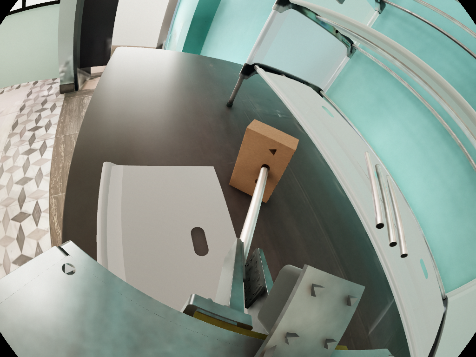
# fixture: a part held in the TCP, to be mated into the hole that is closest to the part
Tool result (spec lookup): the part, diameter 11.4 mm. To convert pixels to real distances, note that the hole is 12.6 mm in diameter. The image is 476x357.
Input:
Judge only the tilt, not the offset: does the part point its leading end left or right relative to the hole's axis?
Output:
left
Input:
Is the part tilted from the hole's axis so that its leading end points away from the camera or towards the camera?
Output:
away
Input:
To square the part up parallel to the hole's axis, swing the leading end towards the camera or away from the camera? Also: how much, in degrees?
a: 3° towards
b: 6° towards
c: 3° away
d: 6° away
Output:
b
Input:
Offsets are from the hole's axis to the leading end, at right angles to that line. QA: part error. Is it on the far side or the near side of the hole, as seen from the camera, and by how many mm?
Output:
Far side, 4.1 mm
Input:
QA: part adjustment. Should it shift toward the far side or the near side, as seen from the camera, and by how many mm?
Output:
Near side, 4.1 mm
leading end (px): (264, 170)
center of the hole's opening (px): (265, 168)
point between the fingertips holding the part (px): (243, 254)
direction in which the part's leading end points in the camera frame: [0.25, -0.57, 0.78]
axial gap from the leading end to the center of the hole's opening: 1.4 mm
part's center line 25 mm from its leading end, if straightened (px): (258, 181)
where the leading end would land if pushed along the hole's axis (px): (264, 170)
